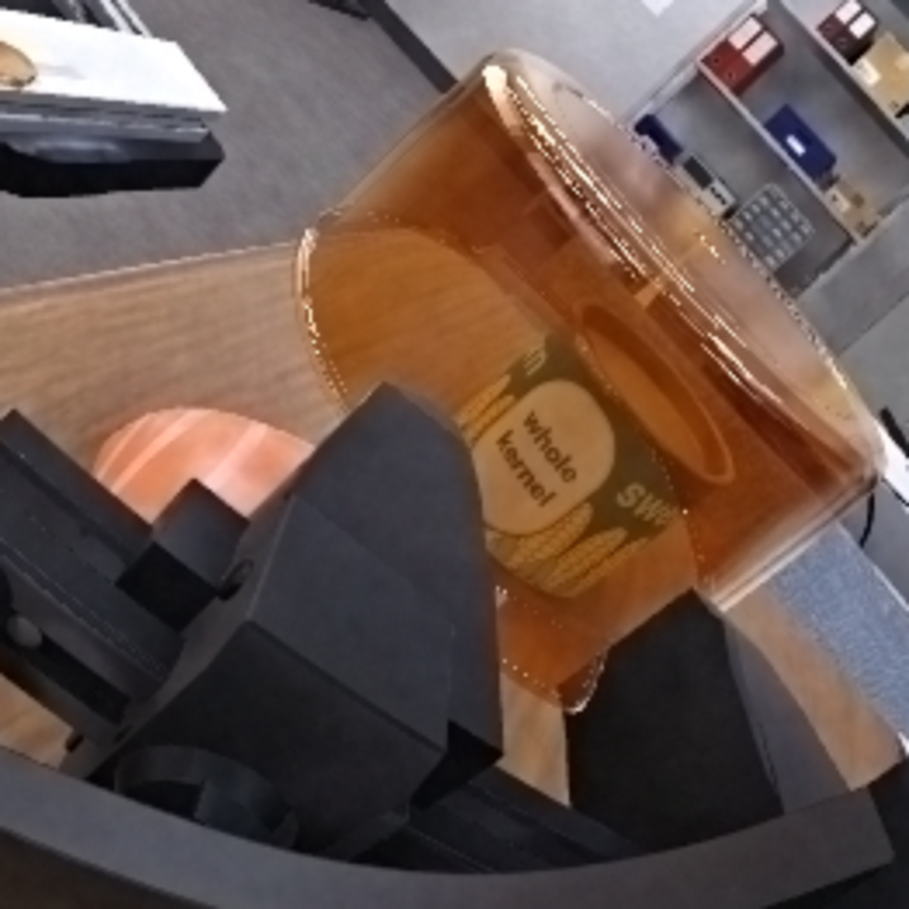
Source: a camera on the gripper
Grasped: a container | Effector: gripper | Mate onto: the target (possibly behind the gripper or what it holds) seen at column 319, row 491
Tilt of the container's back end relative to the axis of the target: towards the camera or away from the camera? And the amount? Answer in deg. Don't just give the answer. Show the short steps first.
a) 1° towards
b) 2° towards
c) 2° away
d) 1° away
If it were straight, the container would be seen about 69° from end-on
It's seen about 67° from end-on
Its back end leans 69 - 67 = 2° towards the camera, so its leading end points away from the camera
=> b

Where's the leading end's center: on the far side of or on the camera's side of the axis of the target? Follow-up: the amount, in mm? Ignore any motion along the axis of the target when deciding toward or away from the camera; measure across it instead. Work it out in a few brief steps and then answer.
Leading end at (520, 416), target at (319, 491)
Gap along the axis ≈ 34.8 mm
Pushed straight on, it lands at (372, 541)
Its miss has a component of 6.5 px away from the camera
Scale that way ≈ 3.32 px/mm
Offset = 6.5 / 3.32 = 2.0 mm
=> 2.0 mm to the far side

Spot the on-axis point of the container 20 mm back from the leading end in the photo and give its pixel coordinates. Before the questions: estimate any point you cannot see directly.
(616, 331)

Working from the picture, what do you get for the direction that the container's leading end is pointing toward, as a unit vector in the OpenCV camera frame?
[-0.70, 0.66, 0.28]

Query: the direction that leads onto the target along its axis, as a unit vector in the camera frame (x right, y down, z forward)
[-0.71, 0.66, 0.25]

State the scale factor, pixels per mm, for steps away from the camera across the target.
3.4

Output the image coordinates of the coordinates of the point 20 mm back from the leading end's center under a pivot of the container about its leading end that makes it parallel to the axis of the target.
(617, 330)

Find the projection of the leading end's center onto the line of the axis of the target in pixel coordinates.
(462, 359)
